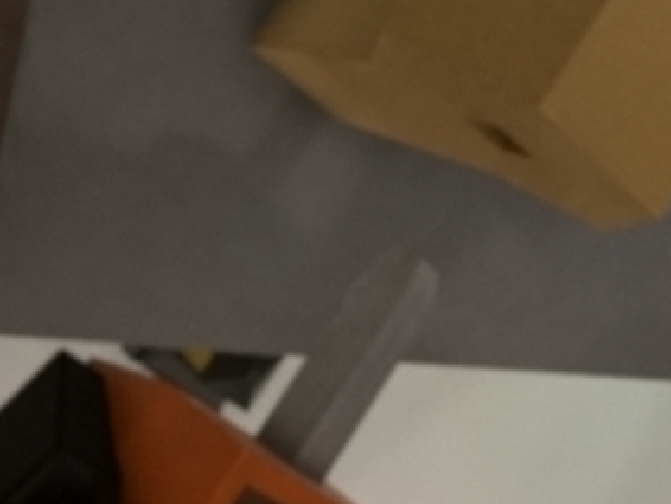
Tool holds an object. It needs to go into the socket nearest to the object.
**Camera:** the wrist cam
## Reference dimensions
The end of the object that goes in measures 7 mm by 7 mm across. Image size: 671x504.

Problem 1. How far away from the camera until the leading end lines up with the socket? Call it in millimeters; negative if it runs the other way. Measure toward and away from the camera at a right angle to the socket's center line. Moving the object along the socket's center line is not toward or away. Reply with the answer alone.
17
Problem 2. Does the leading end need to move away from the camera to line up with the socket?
yes
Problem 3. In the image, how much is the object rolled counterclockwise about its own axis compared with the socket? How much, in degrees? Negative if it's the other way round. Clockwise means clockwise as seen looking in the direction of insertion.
-19.4
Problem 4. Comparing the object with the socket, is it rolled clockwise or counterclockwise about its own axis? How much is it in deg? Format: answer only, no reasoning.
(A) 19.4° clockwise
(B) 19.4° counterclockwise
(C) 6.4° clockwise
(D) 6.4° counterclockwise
A
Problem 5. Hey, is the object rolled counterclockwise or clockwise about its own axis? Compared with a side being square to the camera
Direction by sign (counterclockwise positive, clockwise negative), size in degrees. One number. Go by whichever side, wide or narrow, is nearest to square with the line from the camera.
35.8
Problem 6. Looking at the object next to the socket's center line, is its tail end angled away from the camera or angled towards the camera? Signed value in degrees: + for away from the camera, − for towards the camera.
-1.9
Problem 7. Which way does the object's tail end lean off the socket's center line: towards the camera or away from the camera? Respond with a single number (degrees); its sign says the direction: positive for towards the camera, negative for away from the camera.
1.9
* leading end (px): (418, 258)
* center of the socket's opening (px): (498, 137)
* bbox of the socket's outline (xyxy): [461, 115, 536, 159]
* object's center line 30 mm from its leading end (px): (277, 477)
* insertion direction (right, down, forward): [0.57, -0.80, 0.19]
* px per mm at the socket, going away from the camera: 1.7
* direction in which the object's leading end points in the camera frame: [0.57, -0.79, 0.22]
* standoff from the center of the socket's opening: 22 mm
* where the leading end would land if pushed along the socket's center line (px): (514, 110)
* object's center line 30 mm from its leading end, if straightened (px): (276, 475)
